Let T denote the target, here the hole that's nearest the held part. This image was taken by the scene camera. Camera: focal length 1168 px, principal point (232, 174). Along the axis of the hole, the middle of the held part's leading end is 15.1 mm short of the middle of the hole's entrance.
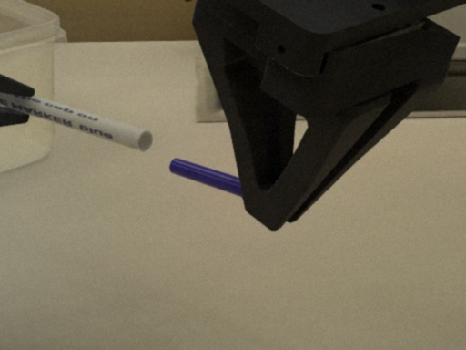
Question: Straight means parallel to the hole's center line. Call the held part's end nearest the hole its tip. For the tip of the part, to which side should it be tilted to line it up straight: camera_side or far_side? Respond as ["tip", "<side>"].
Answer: ["tip", "camera_side"]

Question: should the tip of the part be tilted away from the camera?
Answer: no

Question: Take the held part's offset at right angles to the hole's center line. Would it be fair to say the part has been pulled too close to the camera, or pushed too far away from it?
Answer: pushed

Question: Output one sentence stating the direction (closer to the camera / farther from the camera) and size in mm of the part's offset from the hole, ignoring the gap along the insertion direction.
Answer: The part is 3.2 mm farther from the camera.

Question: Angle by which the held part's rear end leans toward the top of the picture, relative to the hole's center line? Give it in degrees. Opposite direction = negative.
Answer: 0

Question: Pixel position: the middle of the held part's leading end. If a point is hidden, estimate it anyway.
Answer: (175, 165)

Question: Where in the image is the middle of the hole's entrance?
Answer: (145, 141)

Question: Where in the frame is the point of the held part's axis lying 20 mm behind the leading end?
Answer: (214, 178)

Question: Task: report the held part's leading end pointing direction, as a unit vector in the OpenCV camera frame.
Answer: [-0.73, -0.23, 0.64]

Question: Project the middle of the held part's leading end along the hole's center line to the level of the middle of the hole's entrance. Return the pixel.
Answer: (146, 156)

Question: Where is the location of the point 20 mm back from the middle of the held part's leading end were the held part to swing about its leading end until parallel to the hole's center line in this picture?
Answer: (215, 179)

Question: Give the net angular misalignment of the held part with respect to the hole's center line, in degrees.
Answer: 3°
